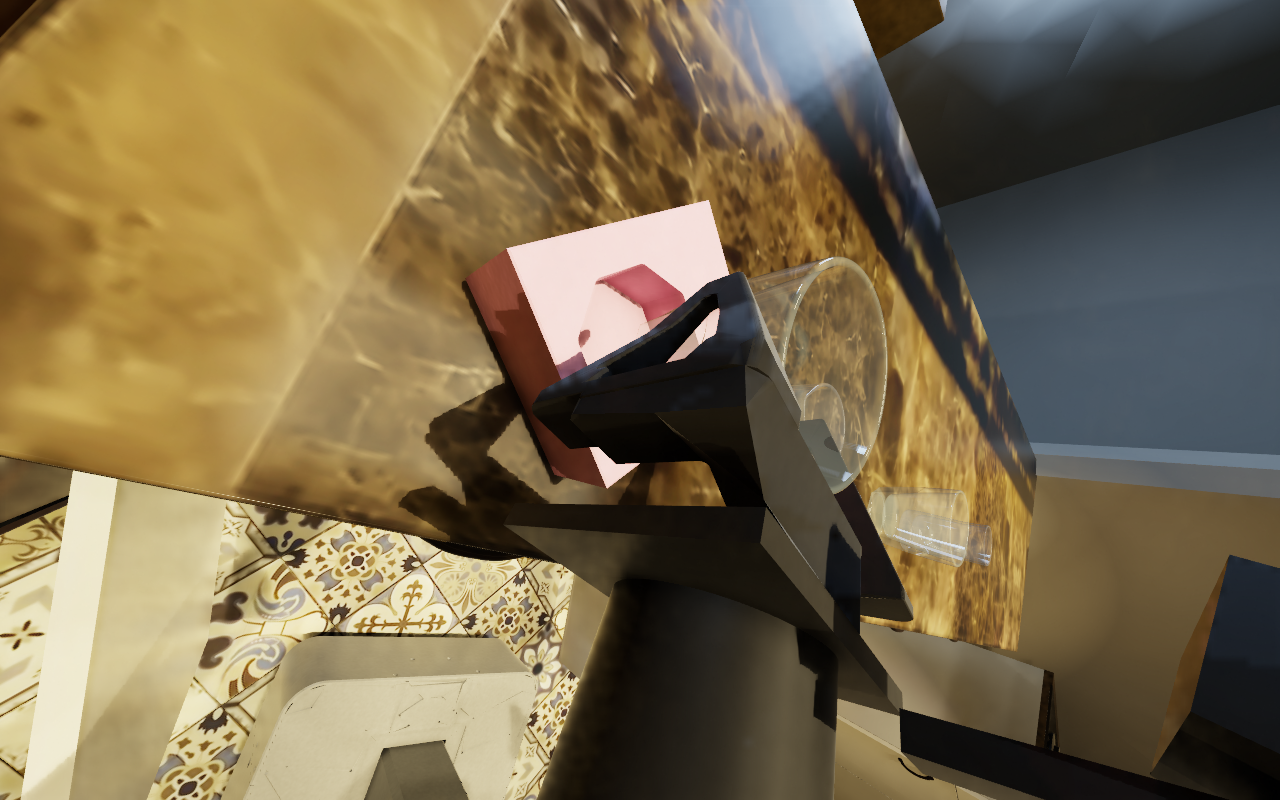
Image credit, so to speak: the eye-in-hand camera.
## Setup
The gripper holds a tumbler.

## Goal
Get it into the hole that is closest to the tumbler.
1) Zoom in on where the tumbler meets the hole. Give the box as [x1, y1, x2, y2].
[410, 210, 880, 680]
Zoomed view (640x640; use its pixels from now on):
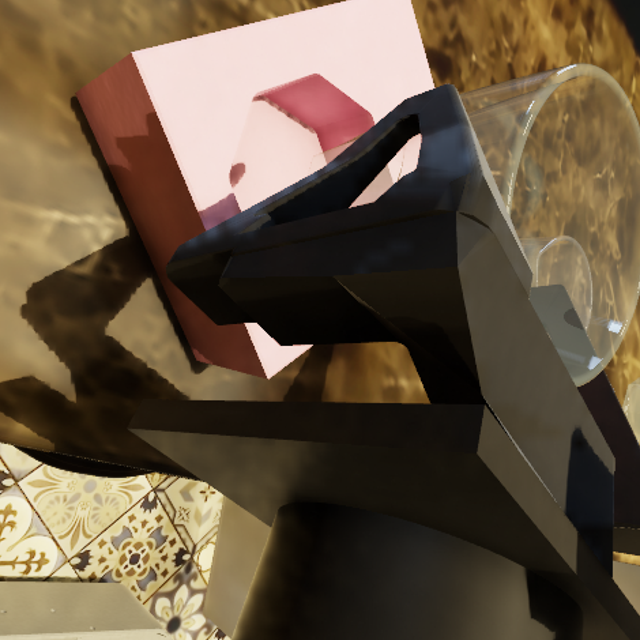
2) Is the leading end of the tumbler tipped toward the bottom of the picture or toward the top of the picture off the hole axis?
Up
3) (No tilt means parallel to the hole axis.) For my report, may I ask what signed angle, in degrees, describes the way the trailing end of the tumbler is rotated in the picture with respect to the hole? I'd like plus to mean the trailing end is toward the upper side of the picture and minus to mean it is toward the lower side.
-4°
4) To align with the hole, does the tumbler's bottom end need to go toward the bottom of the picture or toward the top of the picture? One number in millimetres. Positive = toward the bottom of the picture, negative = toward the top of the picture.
-15.8
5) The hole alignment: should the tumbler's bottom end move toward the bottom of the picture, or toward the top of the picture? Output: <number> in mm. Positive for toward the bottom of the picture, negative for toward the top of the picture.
-15.8
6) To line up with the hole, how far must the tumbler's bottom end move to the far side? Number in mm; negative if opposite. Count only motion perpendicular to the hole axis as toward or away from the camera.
-12.3
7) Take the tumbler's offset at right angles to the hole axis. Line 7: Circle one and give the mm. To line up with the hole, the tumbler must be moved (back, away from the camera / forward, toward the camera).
Forward, toward the camera, 12.3 mm
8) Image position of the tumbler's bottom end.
(357, 223)
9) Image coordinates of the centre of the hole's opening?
(321, 182)
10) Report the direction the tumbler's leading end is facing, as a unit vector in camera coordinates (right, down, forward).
[-0.65, -0.07, 0.76]
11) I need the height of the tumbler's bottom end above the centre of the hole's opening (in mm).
2.8 mm
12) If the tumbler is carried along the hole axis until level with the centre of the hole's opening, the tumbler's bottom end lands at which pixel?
(352, 223)
